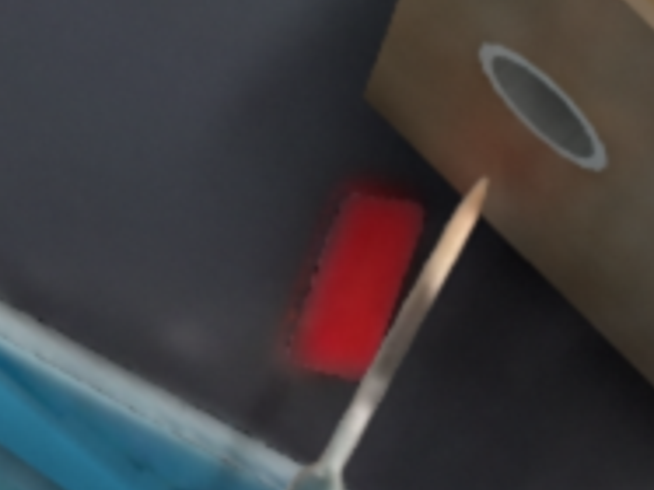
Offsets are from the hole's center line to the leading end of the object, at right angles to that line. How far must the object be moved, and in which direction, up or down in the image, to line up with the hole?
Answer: 1 mm up
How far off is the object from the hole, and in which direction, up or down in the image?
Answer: 1 mm down
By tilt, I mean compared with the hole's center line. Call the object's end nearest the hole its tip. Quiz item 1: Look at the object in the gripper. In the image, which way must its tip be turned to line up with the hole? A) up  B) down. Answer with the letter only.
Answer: B
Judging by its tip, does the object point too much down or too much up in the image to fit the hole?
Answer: up
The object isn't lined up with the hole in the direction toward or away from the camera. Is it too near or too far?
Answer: Too far
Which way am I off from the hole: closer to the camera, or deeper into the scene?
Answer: Deeper into the scene.
